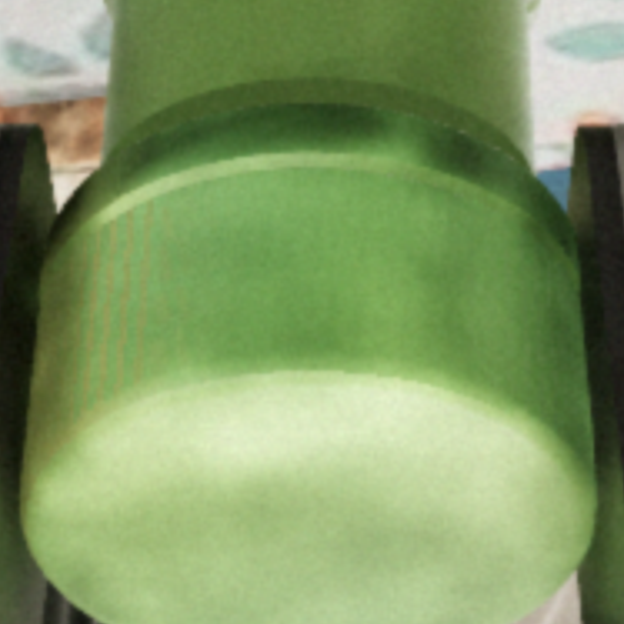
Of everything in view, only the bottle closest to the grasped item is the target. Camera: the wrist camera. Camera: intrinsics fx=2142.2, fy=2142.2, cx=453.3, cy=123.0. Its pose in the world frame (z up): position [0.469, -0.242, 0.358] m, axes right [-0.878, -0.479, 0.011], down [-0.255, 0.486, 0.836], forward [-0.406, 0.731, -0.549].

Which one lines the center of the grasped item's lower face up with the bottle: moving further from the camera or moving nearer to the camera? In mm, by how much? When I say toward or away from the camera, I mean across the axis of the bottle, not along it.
0 mm
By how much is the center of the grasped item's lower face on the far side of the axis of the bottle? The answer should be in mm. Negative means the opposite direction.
0
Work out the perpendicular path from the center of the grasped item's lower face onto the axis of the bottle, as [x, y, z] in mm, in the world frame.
[0.0, -0.3, 0.0]
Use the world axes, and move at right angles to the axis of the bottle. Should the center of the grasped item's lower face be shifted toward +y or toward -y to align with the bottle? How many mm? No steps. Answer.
0 mm
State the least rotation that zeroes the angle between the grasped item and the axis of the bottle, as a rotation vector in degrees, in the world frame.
[-8, -3, 0]
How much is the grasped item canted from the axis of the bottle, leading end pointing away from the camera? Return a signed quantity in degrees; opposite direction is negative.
+9
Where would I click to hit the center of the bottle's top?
(318, 202)
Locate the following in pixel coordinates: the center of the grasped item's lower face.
(314, 282)
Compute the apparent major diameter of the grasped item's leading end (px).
540
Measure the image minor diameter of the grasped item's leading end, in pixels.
331
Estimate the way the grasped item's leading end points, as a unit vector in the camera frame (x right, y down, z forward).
[-0.03, -0.74, 0.67]
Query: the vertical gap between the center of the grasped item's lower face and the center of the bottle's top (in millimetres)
5
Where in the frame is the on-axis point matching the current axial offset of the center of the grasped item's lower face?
(316, 279)
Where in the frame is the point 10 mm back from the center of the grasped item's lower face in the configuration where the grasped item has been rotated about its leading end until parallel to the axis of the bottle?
(310, 444)
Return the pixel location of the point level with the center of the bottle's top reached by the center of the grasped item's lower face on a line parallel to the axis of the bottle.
(316, 205)
